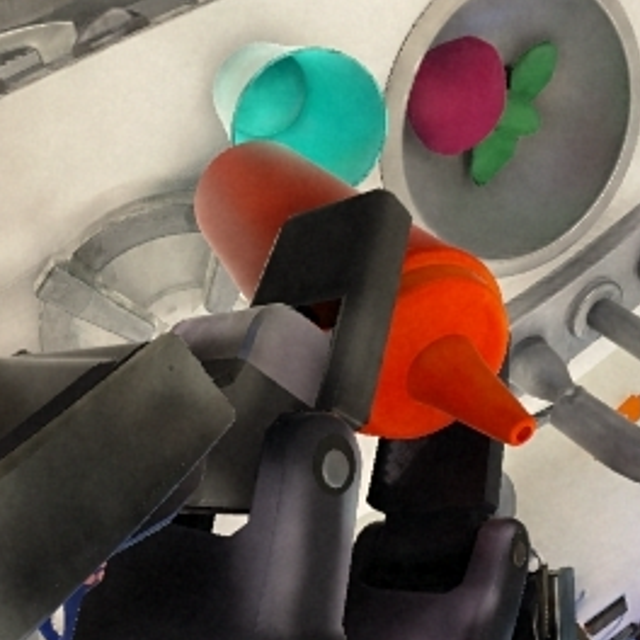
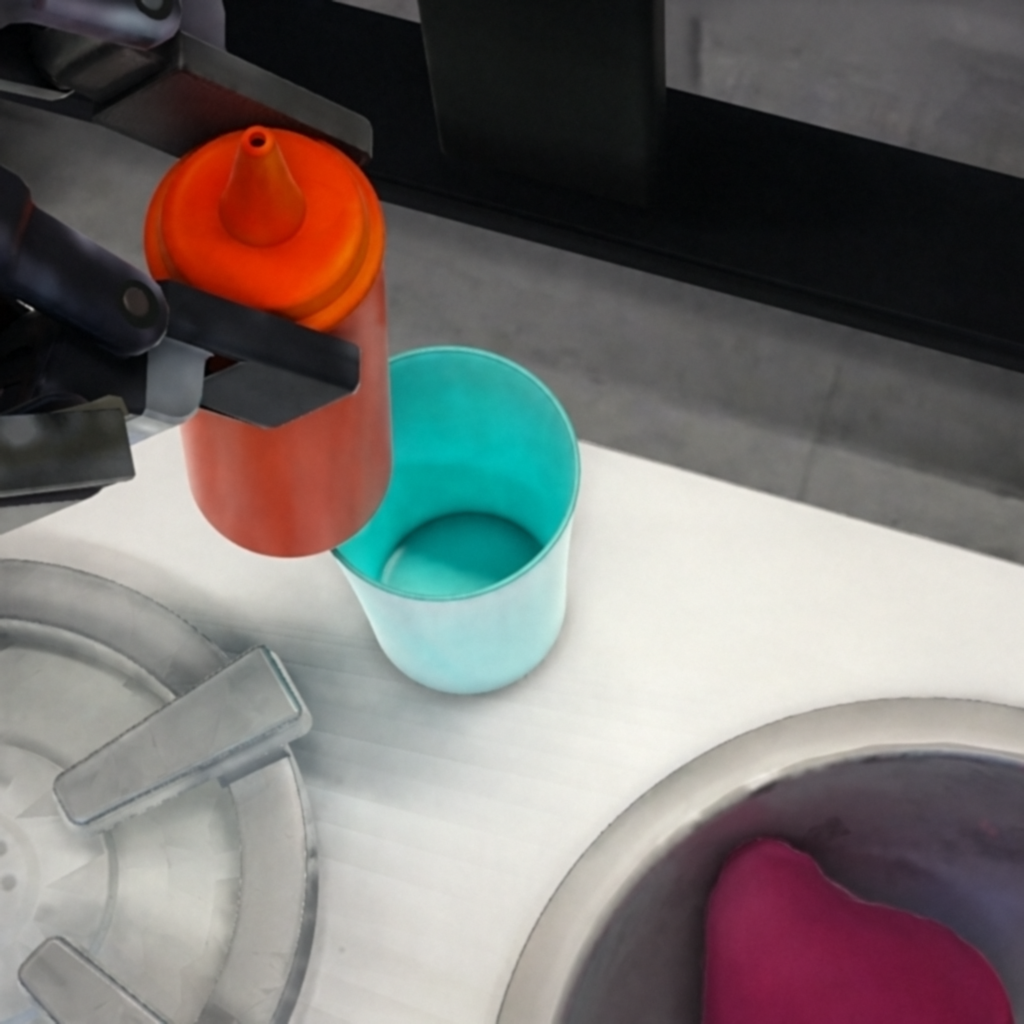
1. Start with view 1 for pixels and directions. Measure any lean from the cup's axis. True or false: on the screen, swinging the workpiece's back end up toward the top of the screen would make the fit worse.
True
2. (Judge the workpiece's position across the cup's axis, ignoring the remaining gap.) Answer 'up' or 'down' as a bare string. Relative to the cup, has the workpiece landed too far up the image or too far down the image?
down
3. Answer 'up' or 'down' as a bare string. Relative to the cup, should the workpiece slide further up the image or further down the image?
up
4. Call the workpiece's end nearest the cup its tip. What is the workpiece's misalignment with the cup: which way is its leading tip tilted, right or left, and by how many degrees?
Left, 4 degrees
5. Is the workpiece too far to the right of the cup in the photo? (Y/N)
N
